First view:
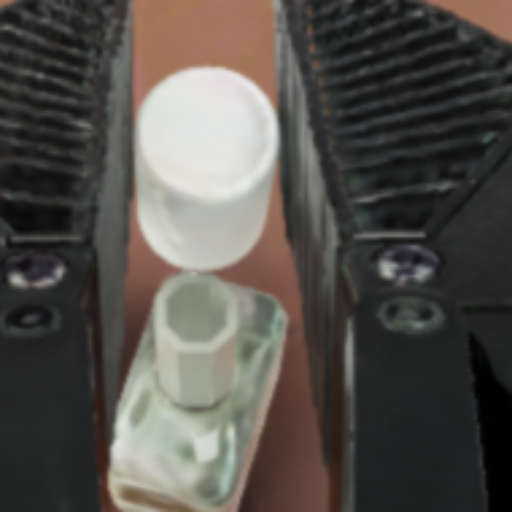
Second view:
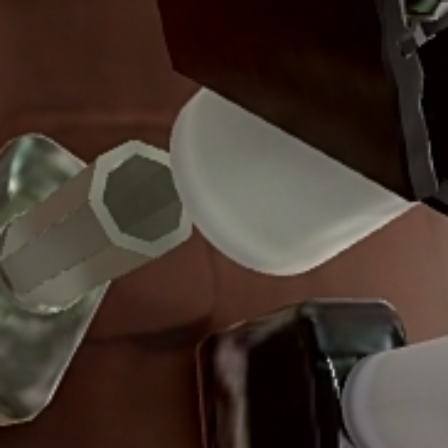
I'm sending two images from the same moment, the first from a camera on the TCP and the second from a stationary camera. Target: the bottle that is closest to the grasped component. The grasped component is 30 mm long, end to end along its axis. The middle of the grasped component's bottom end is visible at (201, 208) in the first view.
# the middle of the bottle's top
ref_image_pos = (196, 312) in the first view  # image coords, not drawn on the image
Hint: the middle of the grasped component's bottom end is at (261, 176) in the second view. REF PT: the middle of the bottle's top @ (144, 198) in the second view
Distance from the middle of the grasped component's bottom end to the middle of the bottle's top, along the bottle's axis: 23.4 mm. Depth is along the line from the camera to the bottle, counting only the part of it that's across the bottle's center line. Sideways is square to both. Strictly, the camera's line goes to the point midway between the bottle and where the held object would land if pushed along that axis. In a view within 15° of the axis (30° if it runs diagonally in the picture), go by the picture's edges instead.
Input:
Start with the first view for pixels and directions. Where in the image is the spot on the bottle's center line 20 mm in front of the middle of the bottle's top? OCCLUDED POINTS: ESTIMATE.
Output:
(196, 259)
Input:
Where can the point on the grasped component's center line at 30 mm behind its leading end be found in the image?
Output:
(206, 132)
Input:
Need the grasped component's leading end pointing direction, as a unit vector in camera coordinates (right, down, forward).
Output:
[0.04, 0.30, 0.95]
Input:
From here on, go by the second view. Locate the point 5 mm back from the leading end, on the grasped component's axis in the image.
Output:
(298, 148)
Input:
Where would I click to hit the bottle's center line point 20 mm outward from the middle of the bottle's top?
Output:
(252, 130)
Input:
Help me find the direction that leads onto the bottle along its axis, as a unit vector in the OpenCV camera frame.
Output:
[-0.49, 0.33, 0.81]
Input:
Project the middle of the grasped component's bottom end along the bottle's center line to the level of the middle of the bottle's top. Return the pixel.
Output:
(129, 248)
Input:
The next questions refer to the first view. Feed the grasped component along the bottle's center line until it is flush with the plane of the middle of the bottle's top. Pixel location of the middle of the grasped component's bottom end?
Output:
(201, 274)
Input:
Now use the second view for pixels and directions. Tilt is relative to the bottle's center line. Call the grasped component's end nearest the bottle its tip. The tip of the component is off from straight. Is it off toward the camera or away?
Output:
toward
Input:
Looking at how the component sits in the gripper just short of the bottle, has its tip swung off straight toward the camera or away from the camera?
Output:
Its tip has swung 4° toward the camera.
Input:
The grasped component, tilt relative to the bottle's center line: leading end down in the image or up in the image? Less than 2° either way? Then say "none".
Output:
down
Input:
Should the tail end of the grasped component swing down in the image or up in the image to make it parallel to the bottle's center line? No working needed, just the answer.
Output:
down
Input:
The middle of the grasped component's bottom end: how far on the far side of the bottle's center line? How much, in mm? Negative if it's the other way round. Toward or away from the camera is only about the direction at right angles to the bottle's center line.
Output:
-4
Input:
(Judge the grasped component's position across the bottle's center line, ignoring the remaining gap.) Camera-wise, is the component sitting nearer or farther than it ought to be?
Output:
nearer
